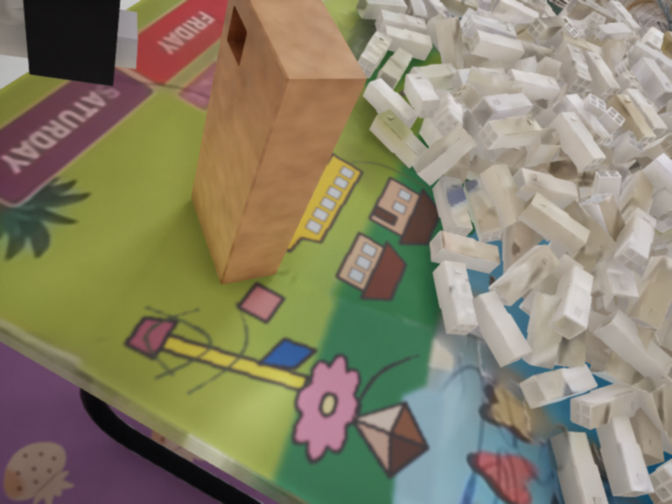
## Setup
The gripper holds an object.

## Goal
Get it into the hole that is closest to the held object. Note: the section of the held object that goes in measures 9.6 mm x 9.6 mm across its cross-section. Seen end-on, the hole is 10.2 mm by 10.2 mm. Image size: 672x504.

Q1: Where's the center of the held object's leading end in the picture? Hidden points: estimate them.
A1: [136, 41]
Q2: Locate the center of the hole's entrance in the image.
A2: [236, 36]
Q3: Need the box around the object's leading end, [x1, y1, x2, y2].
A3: [135, 10, 137, 70]
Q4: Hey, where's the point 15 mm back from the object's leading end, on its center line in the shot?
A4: [60, 29]
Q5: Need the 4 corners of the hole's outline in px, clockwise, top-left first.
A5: [234, 4], [247, 31], [239, 67], [226, 40]
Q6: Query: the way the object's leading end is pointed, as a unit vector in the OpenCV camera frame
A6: [0.92, 0.00, 0.39]
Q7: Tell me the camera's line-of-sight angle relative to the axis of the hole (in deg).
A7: 70
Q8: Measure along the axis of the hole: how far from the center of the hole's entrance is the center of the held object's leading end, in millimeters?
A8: 24.2 mm
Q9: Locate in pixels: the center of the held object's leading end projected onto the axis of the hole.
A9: [133, 32]
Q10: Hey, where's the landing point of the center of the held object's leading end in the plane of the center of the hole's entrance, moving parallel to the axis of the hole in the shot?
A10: [240, 43]
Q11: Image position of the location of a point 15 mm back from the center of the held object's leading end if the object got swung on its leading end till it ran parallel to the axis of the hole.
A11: [61, 39]
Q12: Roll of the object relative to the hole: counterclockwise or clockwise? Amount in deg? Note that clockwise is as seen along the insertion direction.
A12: 8° clockwise
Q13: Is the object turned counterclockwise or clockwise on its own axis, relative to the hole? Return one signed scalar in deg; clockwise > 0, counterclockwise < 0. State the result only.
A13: 8
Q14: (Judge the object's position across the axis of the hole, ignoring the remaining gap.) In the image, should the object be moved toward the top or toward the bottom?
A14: Top
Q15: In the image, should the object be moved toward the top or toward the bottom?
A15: Top
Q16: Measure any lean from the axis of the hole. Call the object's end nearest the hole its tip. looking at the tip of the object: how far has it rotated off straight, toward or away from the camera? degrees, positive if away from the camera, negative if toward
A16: -8°
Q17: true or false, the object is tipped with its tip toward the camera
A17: true
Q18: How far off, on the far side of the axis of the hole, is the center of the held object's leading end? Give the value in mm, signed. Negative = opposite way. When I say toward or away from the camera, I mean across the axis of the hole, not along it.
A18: -2.7
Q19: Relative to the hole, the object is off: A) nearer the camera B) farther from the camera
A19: A
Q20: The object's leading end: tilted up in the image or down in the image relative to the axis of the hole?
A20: Down
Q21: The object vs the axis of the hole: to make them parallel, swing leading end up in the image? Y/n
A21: Yes
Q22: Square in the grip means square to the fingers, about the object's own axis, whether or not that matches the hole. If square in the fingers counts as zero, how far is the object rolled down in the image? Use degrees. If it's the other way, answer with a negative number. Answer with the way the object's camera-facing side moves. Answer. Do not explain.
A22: 7
